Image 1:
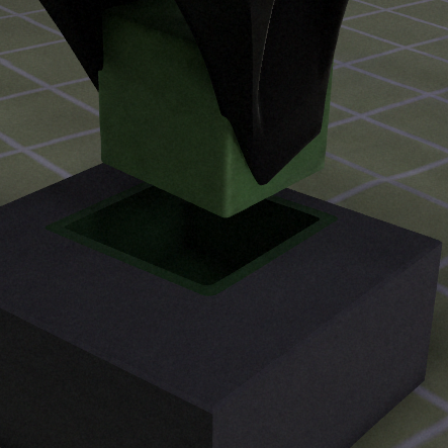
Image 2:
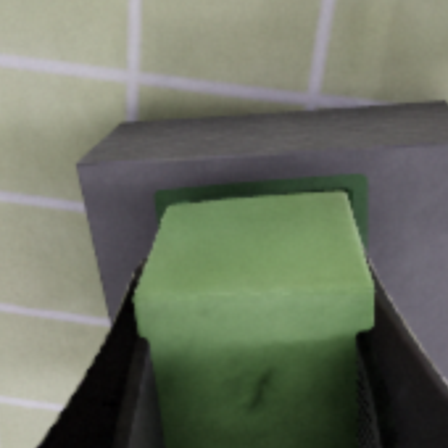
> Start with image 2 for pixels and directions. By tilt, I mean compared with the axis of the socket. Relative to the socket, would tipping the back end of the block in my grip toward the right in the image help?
No

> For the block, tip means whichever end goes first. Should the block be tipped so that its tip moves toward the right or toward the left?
Its tip should move toward the right.

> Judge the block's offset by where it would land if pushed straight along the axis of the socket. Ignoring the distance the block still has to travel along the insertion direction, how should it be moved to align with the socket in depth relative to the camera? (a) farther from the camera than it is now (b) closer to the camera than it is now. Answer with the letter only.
a

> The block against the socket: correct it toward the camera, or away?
away

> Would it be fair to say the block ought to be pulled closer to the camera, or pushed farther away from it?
pushed

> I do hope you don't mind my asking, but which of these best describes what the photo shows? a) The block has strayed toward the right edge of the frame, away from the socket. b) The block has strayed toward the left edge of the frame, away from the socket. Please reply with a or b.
b
